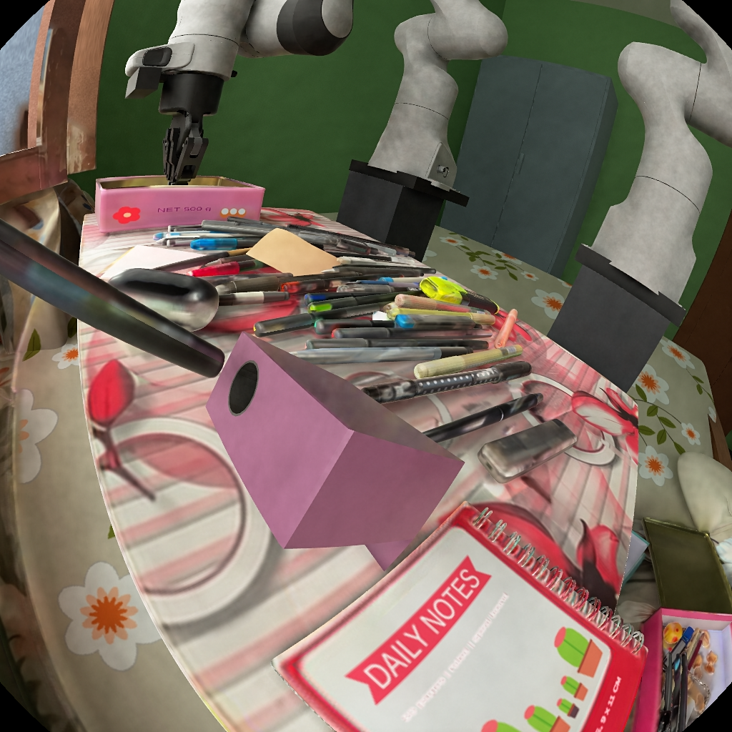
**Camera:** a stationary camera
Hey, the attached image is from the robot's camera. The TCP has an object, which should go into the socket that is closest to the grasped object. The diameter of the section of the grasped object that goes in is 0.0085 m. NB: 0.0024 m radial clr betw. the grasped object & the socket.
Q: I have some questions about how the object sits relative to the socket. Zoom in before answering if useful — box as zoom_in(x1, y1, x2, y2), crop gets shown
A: zoom_in(120, 280, 350, 510)
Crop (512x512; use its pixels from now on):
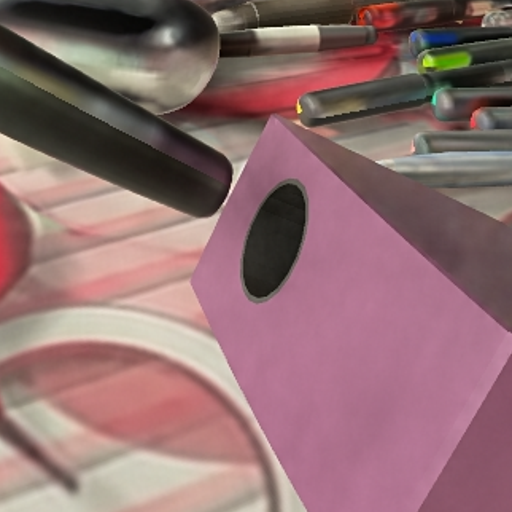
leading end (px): x=220, y=191
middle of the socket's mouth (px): x=272, y=240
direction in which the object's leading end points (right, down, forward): [0.61, 0.39, 0.69]
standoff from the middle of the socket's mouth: 8 mm
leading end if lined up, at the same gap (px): x=208, y=215
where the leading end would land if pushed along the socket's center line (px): x=285, y=217
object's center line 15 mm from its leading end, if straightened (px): x=93, y=137
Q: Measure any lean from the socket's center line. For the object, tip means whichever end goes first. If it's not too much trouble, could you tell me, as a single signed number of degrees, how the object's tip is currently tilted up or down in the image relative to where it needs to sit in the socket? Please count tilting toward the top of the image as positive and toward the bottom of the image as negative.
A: -3°
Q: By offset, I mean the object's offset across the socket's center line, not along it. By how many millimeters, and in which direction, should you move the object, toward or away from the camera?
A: 1 mm away from the camera
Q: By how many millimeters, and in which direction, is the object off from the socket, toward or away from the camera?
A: 1 mm toward the camera
